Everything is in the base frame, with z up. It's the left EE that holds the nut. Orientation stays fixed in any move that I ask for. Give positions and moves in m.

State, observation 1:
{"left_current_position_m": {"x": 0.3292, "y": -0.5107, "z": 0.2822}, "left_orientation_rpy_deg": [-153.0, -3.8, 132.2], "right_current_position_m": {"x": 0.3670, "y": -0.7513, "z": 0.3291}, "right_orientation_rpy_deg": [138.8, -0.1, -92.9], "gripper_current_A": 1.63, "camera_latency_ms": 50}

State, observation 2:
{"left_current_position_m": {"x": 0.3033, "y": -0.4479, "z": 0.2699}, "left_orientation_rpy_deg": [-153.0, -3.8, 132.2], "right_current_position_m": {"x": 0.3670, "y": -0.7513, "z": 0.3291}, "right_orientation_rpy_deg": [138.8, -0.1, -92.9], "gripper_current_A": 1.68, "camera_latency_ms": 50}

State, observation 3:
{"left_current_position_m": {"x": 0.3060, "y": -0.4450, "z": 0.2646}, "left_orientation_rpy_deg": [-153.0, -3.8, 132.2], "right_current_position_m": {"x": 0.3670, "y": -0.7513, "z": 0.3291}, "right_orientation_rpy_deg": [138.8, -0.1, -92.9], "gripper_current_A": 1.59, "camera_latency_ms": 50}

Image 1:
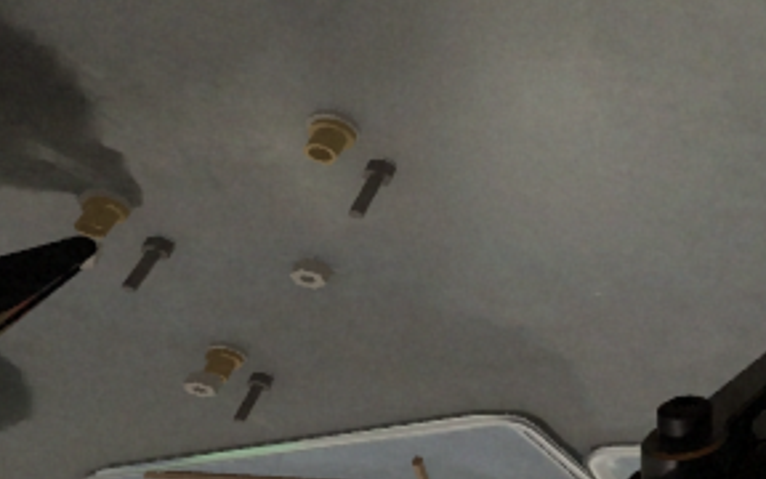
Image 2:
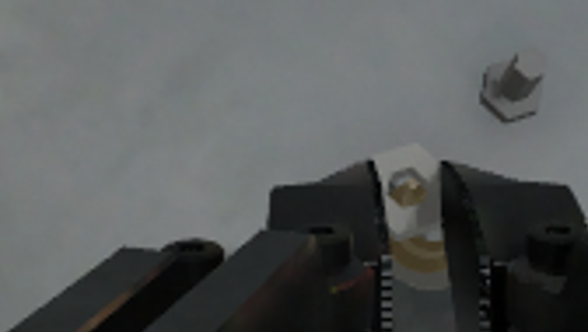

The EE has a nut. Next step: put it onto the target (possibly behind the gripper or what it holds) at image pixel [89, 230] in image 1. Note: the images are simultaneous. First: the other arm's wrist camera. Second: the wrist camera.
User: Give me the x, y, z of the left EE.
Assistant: {"x": 0.3060, "y": -0.4450, "z": 0.2646}
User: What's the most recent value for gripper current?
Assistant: 1.59 A
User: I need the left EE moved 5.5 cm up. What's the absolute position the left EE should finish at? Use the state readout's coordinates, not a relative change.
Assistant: {"x": 0.3060, "y": -0.4450, "z": 0.3196}
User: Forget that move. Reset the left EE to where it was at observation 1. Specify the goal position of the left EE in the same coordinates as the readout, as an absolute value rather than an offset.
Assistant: {"x": 0.3292, "y": -0.5107, "z": 0.2822}
